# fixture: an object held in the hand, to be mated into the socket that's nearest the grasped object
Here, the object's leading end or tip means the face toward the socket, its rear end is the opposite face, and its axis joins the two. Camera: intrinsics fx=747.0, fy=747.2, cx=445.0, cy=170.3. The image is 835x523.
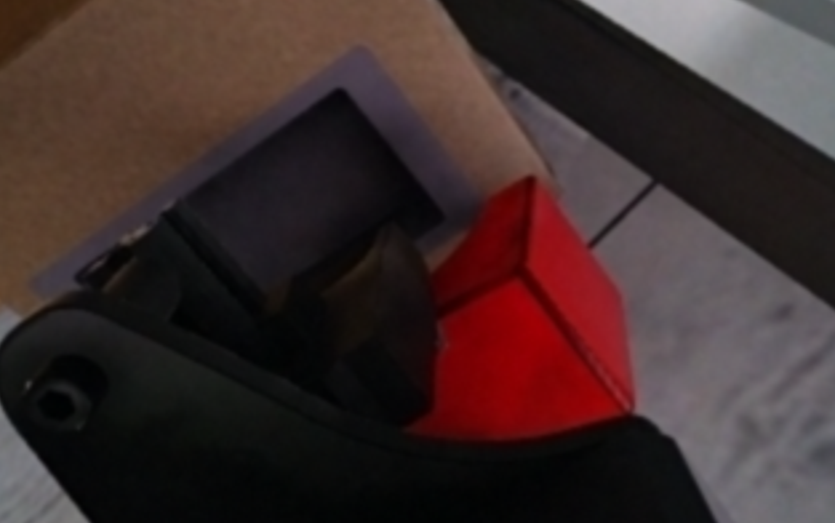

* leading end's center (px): (439, 311)
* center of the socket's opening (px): (261, 247)
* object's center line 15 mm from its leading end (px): (427, 363)
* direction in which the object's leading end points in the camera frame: [0.14, -0.42, 0.90]
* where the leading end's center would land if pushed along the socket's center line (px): (433, 268)

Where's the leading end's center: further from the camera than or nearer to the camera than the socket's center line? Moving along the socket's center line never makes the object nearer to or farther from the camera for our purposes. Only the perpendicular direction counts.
further

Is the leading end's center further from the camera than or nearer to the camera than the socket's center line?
further

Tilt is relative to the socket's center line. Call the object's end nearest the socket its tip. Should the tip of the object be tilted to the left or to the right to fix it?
The tip should be tilted to the left.

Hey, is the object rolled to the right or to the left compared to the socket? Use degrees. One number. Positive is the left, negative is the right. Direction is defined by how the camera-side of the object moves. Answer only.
2
